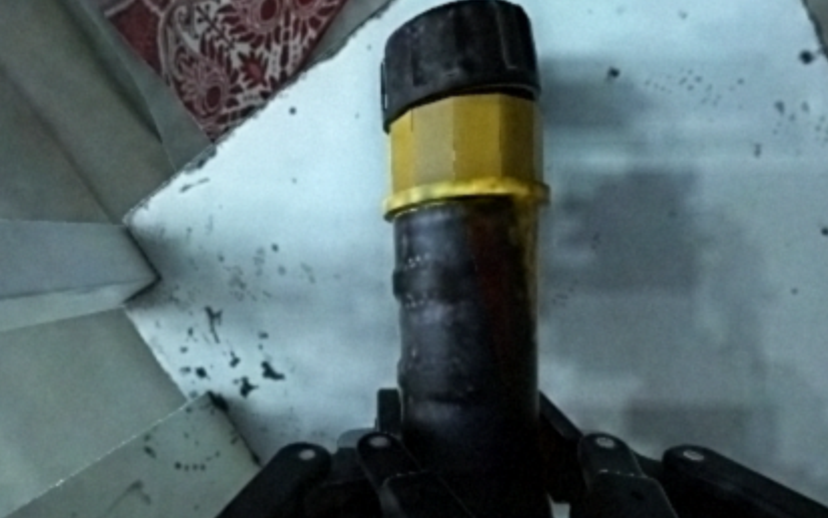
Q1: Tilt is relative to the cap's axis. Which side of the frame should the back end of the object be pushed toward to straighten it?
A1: Right
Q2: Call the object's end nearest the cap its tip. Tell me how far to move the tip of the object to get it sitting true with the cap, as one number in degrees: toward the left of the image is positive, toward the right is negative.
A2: 5°
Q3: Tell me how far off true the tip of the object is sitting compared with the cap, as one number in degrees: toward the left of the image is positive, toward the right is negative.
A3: -5°
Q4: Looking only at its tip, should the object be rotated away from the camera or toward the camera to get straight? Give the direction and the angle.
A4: Toward the camera, 5°
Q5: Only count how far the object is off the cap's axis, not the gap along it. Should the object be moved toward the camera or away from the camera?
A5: away from the camera
